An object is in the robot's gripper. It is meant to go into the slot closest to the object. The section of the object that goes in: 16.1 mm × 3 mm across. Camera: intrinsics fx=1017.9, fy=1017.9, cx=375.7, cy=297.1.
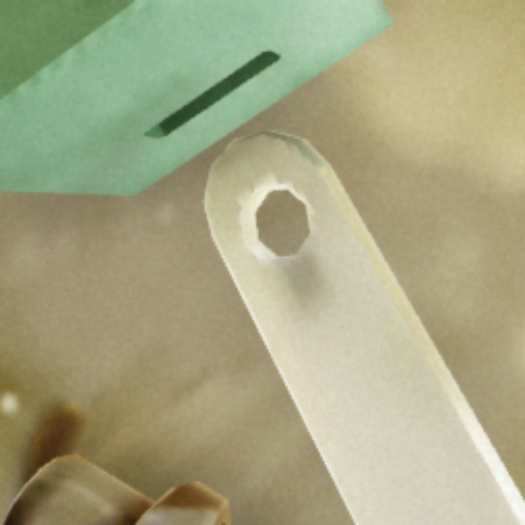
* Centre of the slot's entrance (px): (212, 96)
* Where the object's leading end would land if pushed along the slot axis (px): (195, 63)
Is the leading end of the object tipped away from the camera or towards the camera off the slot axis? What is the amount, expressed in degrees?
0°
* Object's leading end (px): (237, 140)
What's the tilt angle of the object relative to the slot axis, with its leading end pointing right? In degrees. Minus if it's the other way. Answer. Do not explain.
+1
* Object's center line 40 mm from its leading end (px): (420, 481)
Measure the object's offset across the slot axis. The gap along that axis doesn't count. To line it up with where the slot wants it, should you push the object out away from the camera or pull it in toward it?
Push out
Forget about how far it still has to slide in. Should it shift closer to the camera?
No
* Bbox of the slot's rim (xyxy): [140, 49, 284, 139]
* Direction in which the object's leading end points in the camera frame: [-0.47, -0.88, 0.07]
